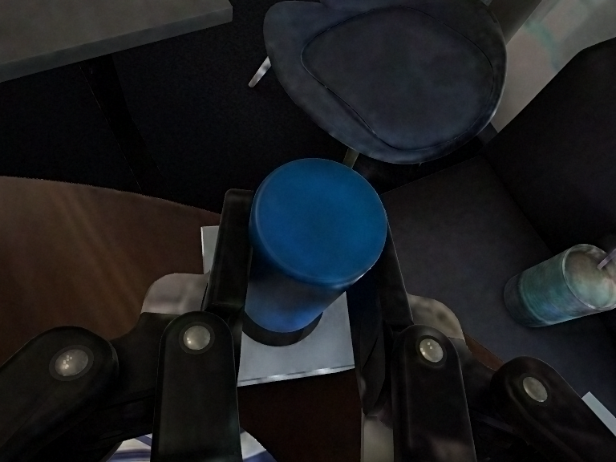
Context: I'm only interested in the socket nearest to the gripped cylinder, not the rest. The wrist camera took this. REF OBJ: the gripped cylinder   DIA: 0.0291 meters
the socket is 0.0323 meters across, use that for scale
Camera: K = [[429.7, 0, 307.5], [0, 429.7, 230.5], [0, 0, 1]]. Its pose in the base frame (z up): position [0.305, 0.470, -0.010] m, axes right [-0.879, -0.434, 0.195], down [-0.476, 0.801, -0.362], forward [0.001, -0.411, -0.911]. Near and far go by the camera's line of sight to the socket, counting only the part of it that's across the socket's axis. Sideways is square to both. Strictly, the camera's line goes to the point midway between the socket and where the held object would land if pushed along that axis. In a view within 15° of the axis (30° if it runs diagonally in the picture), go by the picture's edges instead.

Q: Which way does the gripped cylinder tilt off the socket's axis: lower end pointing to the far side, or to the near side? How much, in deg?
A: 1° to the near side

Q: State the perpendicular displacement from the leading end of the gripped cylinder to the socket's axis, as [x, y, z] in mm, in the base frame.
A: [0.0, 2.5, 0.0]

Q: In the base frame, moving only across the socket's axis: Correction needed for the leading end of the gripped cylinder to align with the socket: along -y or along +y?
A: +y

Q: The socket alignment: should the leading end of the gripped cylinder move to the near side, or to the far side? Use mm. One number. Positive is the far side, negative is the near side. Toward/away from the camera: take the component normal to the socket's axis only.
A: -2.5

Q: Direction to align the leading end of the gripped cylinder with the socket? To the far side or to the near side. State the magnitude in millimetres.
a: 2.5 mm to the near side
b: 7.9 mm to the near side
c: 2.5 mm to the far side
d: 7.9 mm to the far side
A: a

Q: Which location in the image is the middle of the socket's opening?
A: x=277, y=297

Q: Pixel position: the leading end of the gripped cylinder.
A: x=282, y=288

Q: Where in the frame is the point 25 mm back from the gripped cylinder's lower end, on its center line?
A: x=294, y=266

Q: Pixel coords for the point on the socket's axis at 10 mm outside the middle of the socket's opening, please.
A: x=281, y=290

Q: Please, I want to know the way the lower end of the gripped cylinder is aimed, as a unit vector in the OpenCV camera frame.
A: [-0.19, 0.37, 0.91]

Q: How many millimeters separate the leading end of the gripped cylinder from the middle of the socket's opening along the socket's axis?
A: Can't tell exactly from nearly end-on: about 0 to 8 mm. A side view would settle it.

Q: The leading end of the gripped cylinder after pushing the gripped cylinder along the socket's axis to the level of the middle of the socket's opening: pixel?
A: x=281, y=290

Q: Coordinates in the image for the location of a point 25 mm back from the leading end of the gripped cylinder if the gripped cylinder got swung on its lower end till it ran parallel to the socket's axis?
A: x=294, y=267
